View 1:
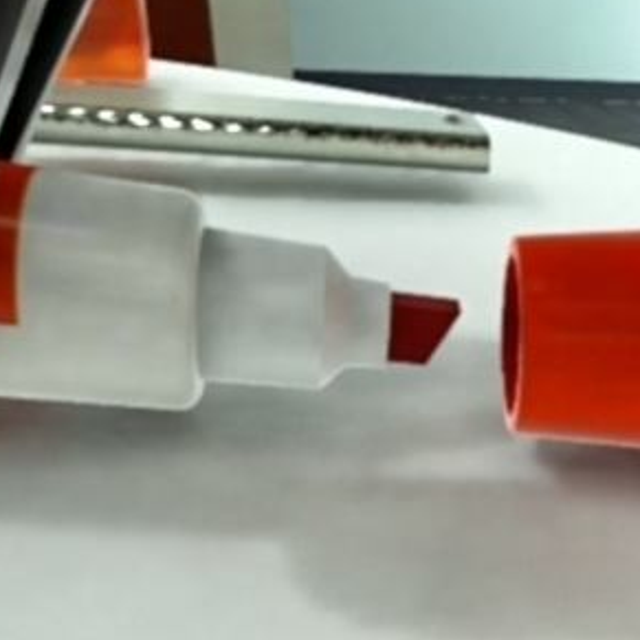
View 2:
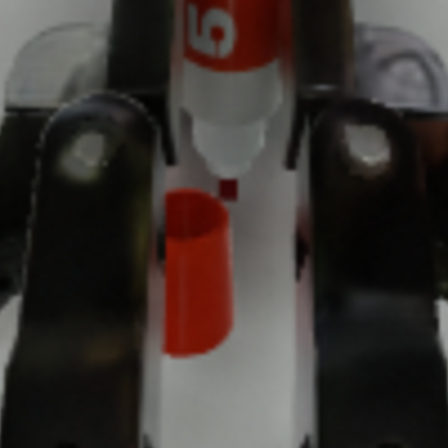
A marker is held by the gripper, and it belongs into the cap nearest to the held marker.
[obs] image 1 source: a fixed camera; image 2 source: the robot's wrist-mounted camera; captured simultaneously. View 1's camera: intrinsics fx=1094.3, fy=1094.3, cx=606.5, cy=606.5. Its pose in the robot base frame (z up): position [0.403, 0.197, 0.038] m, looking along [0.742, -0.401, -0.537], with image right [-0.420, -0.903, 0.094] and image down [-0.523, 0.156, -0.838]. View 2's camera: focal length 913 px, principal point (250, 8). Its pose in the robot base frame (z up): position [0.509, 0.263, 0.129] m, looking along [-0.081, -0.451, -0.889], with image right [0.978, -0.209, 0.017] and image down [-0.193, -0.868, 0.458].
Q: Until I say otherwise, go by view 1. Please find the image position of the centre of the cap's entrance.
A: (510, 336)

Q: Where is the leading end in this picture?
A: (458, 323)

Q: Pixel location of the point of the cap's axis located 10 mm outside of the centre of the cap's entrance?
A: (377, 332)

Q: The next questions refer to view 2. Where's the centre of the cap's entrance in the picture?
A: (184, 215)

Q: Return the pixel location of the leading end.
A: (228, 193)

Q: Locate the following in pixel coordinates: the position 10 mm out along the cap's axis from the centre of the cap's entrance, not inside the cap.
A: (185, 166)

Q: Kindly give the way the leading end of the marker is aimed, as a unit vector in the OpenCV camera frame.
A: [-0.03, 0.84, 0.54]

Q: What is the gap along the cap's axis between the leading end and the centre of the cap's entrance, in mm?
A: 3.5 mm

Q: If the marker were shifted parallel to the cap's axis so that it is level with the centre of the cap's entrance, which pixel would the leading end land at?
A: (227, 210)

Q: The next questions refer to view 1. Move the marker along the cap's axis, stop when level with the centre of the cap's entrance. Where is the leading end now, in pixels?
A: (500, 325)

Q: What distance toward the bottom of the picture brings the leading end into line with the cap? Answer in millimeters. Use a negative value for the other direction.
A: 0.9

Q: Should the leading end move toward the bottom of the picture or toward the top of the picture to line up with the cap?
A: down

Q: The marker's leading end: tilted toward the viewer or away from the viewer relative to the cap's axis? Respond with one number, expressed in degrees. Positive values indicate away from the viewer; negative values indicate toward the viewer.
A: 3

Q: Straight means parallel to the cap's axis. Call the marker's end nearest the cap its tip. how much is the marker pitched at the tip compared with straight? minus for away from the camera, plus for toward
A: -3°

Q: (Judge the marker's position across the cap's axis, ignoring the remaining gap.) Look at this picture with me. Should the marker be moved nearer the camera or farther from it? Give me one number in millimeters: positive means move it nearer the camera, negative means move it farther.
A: +7.2 mm

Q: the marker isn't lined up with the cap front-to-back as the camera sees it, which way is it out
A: back, away from the camera

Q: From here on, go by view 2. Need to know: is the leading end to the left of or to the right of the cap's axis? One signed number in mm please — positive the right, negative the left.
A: 7.1

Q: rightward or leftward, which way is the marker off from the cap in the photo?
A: rightward

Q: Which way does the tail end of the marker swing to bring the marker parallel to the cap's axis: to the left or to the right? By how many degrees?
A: right, 1 degree

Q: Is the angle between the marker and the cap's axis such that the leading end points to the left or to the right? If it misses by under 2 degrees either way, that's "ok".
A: ok
